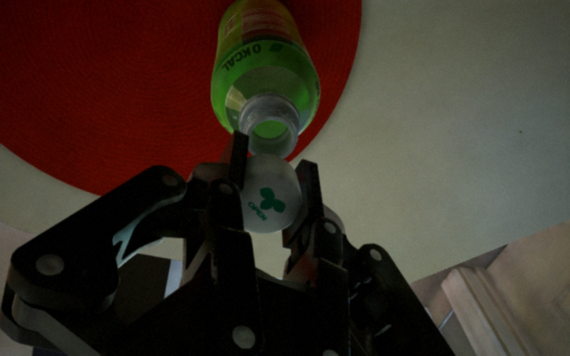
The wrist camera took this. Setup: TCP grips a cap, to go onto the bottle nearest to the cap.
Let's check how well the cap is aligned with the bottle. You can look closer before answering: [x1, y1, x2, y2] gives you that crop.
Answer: [180, 80, 340, 240]
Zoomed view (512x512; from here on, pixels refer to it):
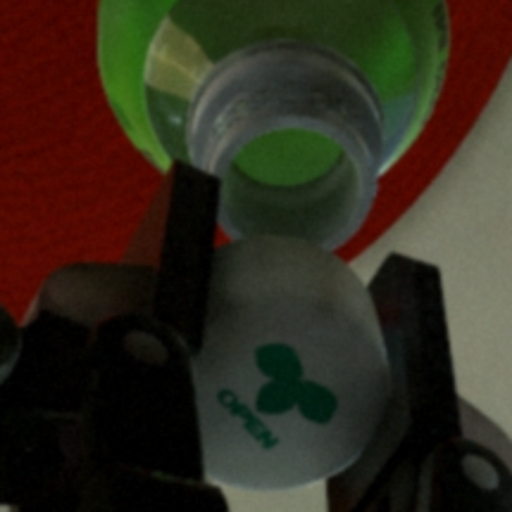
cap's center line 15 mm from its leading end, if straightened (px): [271, 395]
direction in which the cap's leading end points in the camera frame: [-0.10, -0.48, 0.87]
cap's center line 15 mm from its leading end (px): [273, 390]
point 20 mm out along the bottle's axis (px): [300, 254]

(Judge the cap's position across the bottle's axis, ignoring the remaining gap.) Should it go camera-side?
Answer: Yes.

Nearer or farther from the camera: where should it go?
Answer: nearer

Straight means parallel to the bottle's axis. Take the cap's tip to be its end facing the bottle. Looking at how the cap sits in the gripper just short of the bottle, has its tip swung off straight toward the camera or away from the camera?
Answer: Its tip has swung 3.0° away from the camera.
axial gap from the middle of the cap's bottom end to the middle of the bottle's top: 33.5 mm
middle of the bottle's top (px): [292, 190]
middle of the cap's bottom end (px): [265, 331]

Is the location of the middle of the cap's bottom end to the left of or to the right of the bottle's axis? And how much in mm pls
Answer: left, 5.9 mm
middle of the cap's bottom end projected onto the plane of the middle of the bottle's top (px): [256, 215]
